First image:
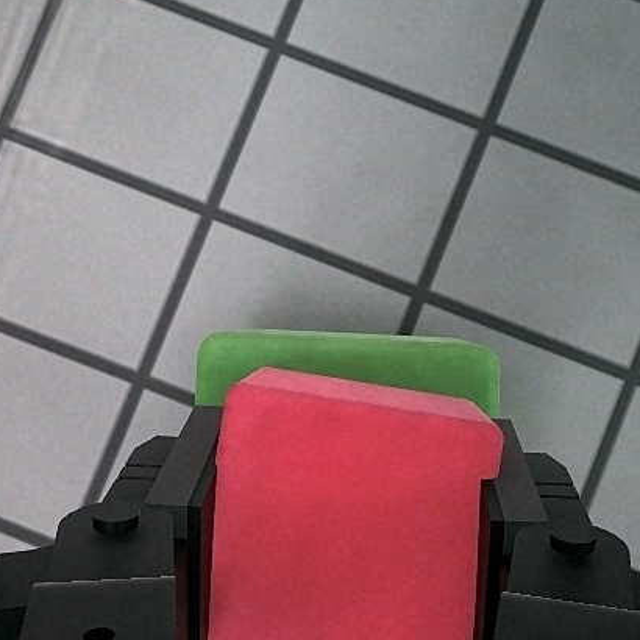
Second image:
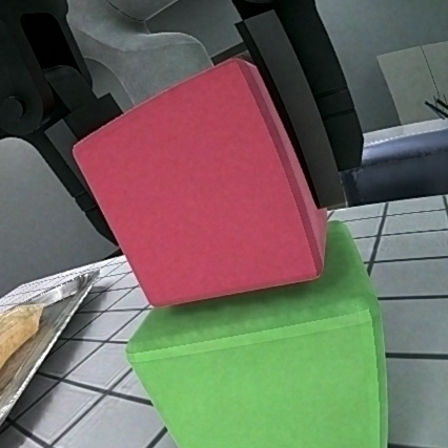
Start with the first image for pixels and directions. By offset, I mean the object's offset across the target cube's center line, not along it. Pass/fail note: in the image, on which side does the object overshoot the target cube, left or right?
Right

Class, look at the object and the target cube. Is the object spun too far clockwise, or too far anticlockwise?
clockwise

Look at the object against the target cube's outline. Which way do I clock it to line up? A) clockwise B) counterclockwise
B

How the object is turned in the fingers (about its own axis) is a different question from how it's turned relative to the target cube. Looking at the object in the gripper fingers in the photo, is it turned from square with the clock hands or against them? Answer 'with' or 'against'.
with

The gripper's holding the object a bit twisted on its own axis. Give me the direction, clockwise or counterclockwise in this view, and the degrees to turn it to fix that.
Counterclockwise, 7°

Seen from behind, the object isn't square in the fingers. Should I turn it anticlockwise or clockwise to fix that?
anticlockwise
